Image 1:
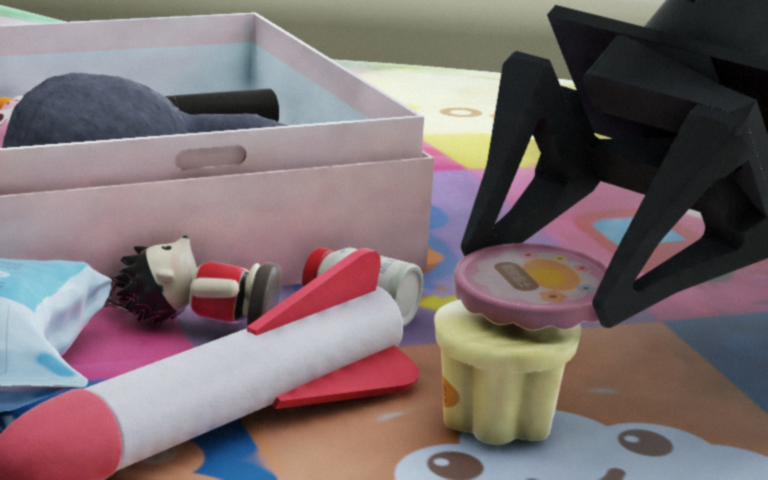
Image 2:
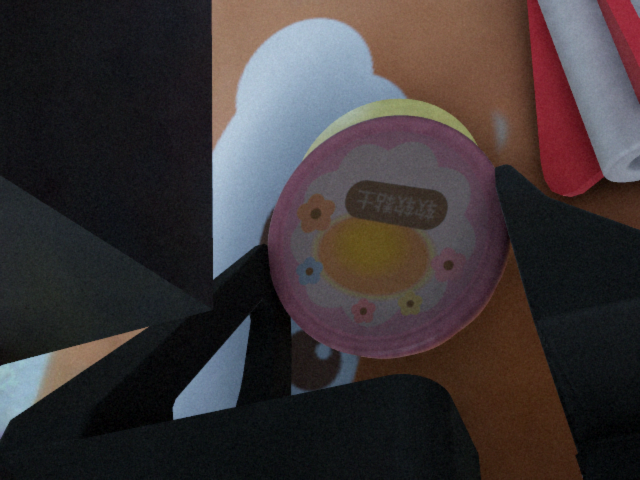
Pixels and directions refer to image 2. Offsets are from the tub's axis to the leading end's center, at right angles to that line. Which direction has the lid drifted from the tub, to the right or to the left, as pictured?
It has drifted to the right.
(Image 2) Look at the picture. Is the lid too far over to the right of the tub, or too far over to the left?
right
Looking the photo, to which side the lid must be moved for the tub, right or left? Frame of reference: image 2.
Left
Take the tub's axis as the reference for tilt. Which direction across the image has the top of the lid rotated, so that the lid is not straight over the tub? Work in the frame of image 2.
Left
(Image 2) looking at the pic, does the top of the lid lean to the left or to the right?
left
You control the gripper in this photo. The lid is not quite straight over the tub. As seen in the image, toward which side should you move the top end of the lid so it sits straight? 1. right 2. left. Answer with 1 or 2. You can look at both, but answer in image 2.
1
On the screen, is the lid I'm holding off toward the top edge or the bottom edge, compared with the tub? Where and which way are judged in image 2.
bottom
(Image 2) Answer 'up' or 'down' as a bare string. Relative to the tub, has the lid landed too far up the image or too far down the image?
down
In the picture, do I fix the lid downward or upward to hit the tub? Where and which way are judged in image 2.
Fix it upward in the picture.
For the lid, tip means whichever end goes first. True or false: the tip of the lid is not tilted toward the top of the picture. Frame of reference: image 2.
True
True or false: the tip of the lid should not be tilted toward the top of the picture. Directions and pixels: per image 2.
False
